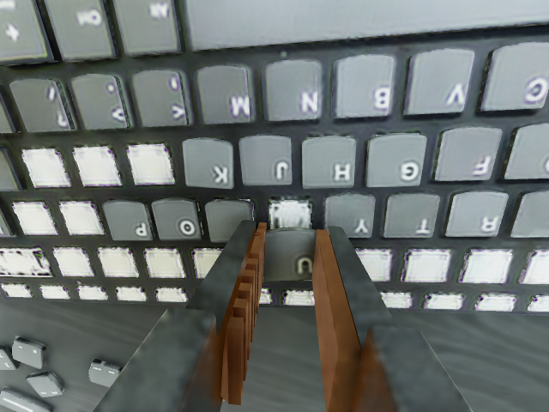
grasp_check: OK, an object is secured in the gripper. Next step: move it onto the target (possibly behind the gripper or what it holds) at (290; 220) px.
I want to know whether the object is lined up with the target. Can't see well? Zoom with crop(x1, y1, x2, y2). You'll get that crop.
crop(210, 170, 350, 310)
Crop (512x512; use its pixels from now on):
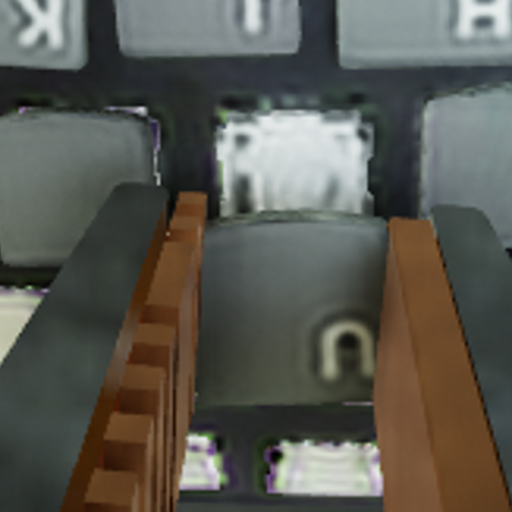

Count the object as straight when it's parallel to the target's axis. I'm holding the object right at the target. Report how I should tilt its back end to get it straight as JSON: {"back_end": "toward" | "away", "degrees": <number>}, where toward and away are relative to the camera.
{"back_end": "away", "degrees": 6}
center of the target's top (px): [295, 185]

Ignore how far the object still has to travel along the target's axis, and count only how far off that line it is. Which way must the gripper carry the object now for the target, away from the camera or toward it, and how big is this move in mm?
Toward the camera, 2.9 mm.

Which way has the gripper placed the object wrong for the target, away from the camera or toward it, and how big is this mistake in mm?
Away from the camera, 2.9 mm.
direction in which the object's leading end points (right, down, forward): [0.07, -0.28, 0.96]
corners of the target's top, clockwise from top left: [214, 117], [373, 114], [373, 250], [223, 250]
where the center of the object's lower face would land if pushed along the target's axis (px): [297, 213]
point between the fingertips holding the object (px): [290, 290]
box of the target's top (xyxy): [214, 114, 373, 250]

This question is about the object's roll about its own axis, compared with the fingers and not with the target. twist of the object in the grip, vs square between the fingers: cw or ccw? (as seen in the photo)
ccw

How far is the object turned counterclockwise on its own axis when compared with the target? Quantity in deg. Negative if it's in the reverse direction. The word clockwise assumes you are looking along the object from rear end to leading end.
1

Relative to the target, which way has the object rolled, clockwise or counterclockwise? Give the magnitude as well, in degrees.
1 degree counterclockwise
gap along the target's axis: 15.0 mm
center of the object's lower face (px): [291, 302]

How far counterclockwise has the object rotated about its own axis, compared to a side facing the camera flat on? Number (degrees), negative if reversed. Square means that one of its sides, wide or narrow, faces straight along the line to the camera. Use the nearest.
4
